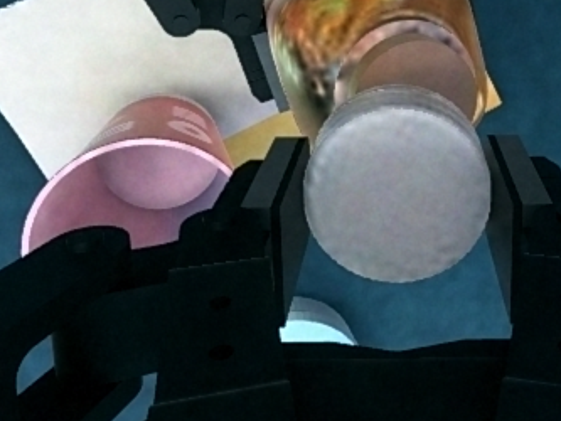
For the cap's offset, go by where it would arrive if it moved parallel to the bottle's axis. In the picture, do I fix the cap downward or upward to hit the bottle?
Fix it upward in the picture.

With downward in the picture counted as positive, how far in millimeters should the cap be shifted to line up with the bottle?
-8 mm

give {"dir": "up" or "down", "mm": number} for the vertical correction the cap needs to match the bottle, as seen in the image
{"dir": "up", "mm": 8}

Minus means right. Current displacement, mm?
9 mm

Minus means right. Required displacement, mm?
-9 mm

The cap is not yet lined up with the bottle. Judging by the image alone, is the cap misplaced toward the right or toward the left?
Toward the left

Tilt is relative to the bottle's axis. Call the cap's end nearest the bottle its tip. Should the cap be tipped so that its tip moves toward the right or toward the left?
Its tip should move toward the left.

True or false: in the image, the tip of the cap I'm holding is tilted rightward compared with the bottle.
True
